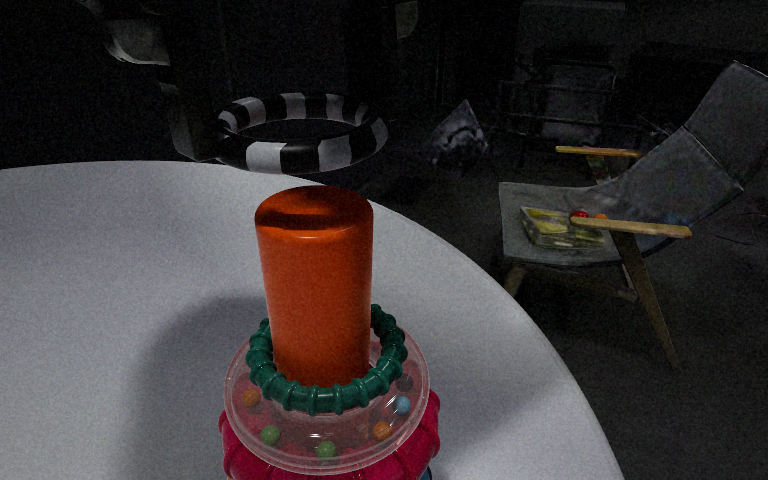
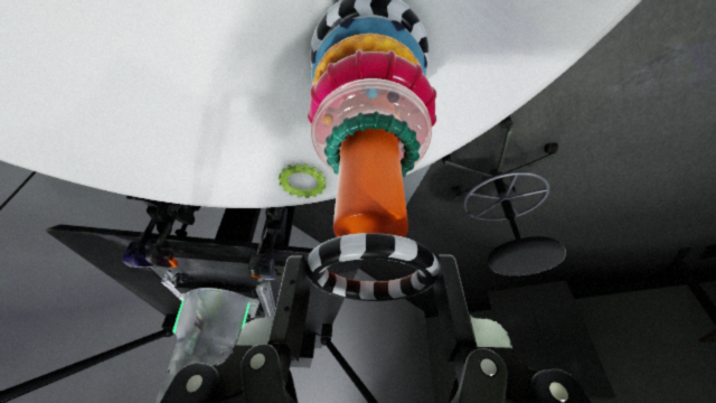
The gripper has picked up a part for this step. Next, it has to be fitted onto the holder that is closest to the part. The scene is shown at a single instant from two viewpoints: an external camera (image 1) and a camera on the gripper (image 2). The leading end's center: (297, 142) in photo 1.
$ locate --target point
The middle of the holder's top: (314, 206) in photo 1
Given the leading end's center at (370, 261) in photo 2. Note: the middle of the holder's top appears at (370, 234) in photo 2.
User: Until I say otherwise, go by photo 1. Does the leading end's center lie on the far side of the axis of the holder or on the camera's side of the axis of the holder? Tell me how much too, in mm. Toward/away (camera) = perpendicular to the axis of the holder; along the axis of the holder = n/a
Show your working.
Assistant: Photo 1: leading end at (297, 142), holder at (314, 206)
Photo 2: leading end at (370, 261), holder at (370, 234)
Let g be the gap along the axis, d the offset away from photo 1's camera, and s the offset to the right in photo 1
s ≈ -4.1 mm
In photo 1 it looks 21.3 mm out along the axis: 0.89 g + 0.45 d + 0.01 s = 21.3
In photo 2 it looks 12.6 mm out along the axis: 0.87 g - 0.44 d + 0.23 s = 12.6
Solving: g = 19.8 mm, d = 8.3 mm
Final answer: 8.3 mm to the far side

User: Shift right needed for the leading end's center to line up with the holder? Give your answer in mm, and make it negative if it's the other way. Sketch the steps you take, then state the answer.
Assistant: Leading end at (297, 142), holder at (314, 206)
Gap along the axis ≈ 19.7 mm
Pushed straight on, it lands at (301, 196)
Its miss has a component of 12.1 px left
Scale that way ≈ 2.91 px/mm
Offset = 12.1 / 2.91 = 4.2 mm
Final answer: 4.2

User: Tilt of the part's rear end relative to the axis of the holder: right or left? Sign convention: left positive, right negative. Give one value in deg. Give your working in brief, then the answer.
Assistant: Leading end at (297, 142)
10 mm back along its center line: (295, 113)
If it were straight, that would be at (295, 113)
The difference has a component of 0.2 px left
At about 3.13 px/mm, that's 0.2 / 3.13 = 0.1 mm
Its rear end leans asin(0.1 / 10) = 1° that way, so its leading end points right
Final answer: 1
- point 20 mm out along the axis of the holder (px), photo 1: (311, 150)
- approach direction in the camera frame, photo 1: [-0.02, 0.86, 0.51]
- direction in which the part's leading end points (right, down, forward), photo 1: [-0.01, 0.86, 0.52]
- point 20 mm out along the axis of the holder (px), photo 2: (370, 269)
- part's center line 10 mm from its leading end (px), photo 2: (370, 282)
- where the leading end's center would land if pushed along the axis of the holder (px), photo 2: (370, 225)
